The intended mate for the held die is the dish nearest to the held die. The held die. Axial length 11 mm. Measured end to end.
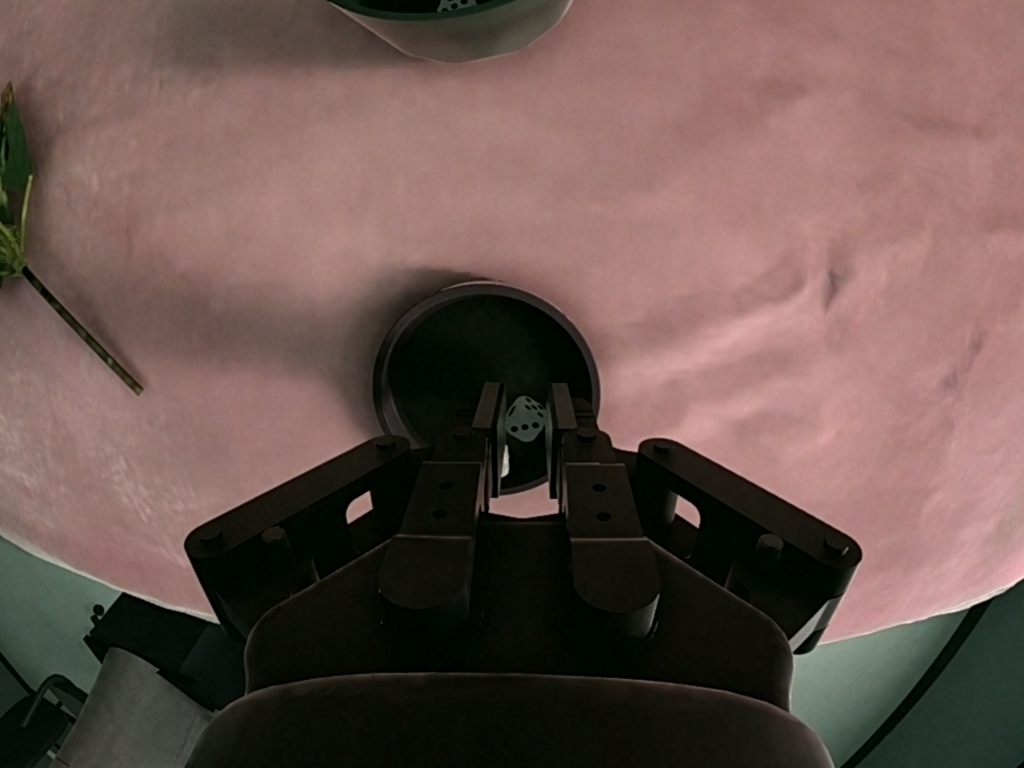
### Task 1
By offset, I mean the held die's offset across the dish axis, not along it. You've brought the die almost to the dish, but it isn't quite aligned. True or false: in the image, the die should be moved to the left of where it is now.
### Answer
True

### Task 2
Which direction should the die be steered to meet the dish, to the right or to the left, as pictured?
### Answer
It should be steered to the left.

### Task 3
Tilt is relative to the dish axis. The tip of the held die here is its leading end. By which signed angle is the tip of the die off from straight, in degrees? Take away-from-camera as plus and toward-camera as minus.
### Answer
-4.8°

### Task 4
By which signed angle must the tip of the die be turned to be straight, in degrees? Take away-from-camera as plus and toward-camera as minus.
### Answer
+4.8°

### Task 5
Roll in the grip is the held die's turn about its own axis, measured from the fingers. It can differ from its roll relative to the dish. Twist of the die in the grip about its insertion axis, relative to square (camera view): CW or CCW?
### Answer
CW

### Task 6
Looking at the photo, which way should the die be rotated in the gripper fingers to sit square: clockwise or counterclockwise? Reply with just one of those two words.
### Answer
counterclockwise
